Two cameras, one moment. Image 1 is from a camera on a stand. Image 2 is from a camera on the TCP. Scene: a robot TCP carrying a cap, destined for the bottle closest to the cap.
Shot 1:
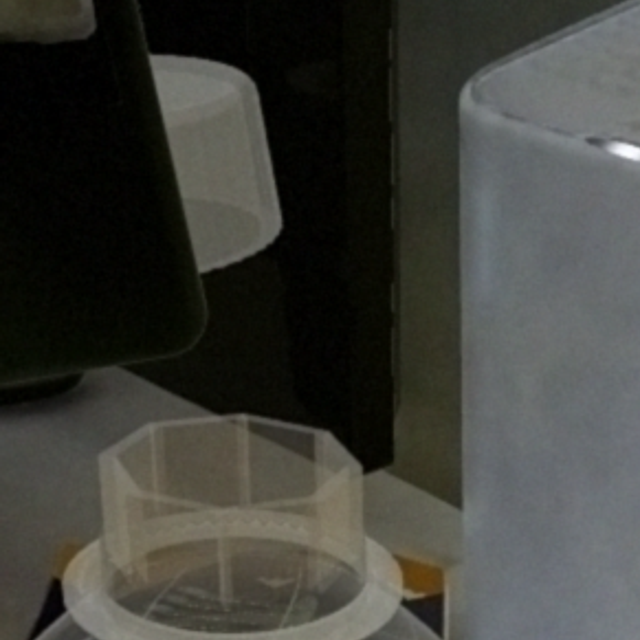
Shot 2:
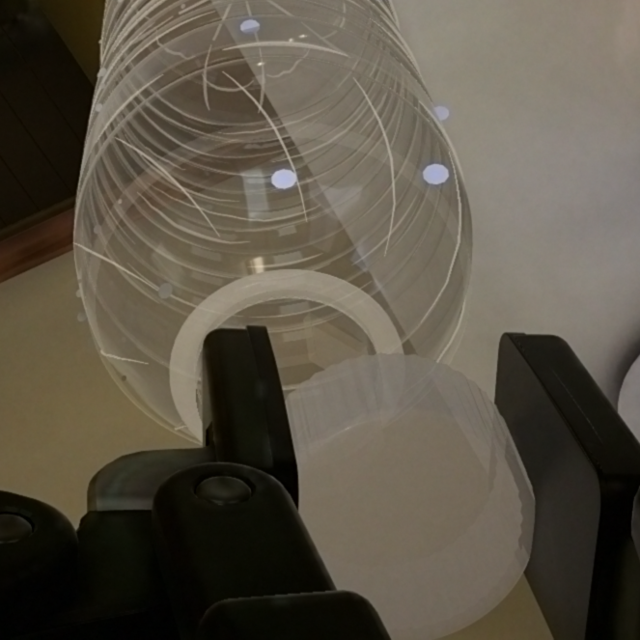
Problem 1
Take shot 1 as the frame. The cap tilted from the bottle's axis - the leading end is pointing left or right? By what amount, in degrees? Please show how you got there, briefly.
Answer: Leading end at (119, 237)
10 mm back along its center line: (95, 127)
If it were straight, that would be at (111, 127)
The difference has a component of 16.1 px left
At about 12.15 px/mm, that's 16.1 / 12.15 = 1.3 mm
Its rear end leans asin(1.3 / 10) = 7° that way, so its leading end points right
Final answer: right, 7 degrees

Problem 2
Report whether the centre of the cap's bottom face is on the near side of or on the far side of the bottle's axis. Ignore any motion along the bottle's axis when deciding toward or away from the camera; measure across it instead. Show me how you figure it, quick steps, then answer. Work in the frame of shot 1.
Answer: Shot 1: leading end at (119, 237), bottle at (232, 461)
Shot 2: leading end at (383, 468), bottle at (293, 430)
Let g be the gap along the axis, d the offset away from shot 1's camera, and s the offset to the right in shot 1
s ≈ -8.9 mm
In shot 1 it looks 20.4 mm out along the axis: 0.92 g + 0.4 d + 0.01 s = 20.4
In shot 2 it looks 9.7 mm across the axis (right is positive): 0.98 d - 0.2 s = 9.7
Solving: g = 18.8 mm, d = 8.1 mm
Final answer: far side

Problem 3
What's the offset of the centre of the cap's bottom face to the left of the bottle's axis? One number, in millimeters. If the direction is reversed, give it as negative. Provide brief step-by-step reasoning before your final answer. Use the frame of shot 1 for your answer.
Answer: Leading end at (119, 237), bottle at (232, 461)
Gap along the axis ≈ 18.9 mm
Pushed straight on, it lands at (133, 428)
Its miss has a component of 97.7 px left
Scale that way ≈ 11.02 px/mm
Offset = 97.7 / 11.02 = 8.9 mm
Final answer: +8.9

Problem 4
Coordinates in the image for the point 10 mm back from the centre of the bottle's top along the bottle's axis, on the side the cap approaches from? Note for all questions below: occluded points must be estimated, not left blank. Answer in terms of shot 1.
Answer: (228, 361)

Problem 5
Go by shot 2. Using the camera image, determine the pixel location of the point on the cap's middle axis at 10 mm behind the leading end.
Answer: (397, 515)

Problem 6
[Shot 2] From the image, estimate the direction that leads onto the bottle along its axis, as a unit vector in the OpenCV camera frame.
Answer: [0.01, -0.43, 0.90]

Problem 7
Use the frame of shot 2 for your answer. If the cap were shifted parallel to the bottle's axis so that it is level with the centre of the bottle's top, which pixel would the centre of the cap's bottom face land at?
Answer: (364, 376)

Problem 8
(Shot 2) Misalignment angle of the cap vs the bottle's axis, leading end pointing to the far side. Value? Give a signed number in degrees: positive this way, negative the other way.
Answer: +7

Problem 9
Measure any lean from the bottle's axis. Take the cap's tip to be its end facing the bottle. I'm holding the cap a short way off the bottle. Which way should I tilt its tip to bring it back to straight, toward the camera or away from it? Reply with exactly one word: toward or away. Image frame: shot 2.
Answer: toward
